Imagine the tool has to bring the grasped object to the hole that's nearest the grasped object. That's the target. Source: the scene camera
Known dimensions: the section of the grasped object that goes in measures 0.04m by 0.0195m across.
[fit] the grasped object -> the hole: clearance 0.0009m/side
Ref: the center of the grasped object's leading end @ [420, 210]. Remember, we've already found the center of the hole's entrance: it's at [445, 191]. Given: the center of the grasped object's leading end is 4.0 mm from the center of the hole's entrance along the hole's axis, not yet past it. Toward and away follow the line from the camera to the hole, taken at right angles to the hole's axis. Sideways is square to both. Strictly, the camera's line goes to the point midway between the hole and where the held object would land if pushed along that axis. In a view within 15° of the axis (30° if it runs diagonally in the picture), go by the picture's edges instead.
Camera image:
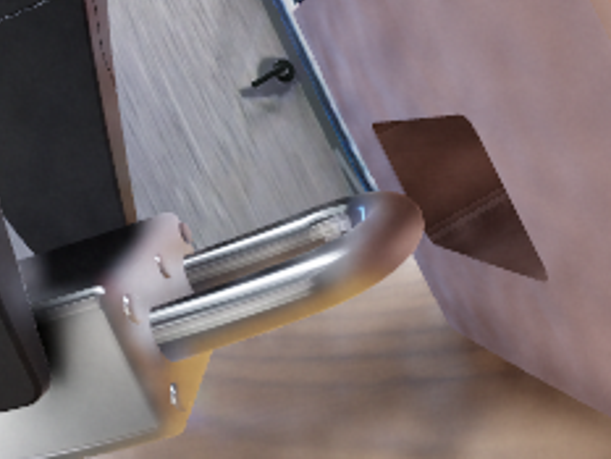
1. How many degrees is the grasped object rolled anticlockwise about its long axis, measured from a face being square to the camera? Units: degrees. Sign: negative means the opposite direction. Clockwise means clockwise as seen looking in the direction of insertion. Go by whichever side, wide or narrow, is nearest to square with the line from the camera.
-15
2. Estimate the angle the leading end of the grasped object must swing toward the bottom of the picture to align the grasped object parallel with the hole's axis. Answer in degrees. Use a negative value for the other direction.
-5
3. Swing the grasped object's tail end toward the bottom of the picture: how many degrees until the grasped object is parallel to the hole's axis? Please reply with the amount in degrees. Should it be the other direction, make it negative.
5
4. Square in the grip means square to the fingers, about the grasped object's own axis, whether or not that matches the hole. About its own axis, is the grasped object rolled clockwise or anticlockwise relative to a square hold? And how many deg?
clockwise, 4°
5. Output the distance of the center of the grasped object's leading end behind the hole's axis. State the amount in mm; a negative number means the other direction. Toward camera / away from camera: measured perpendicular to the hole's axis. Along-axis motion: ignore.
0
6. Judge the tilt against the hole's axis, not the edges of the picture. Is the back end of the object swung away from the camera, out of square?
Yes
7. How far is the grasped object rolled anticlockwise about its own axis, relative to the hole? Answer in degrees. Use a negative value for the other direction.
-3
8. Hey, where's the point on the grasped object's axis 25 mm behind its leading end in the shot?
[237, 283]
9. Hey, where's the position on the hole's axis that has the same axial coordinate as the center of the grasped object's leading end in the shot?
[418, 206]
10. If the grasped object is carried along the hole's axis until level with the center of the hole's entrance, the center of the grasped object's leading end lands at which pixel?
[447, 195]
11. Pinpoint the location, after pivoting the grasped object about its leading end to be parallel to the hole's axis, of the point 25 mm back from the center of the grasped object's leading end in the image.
[239, 300]
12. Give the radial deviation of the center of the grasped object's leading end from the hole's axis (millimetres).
1 mm
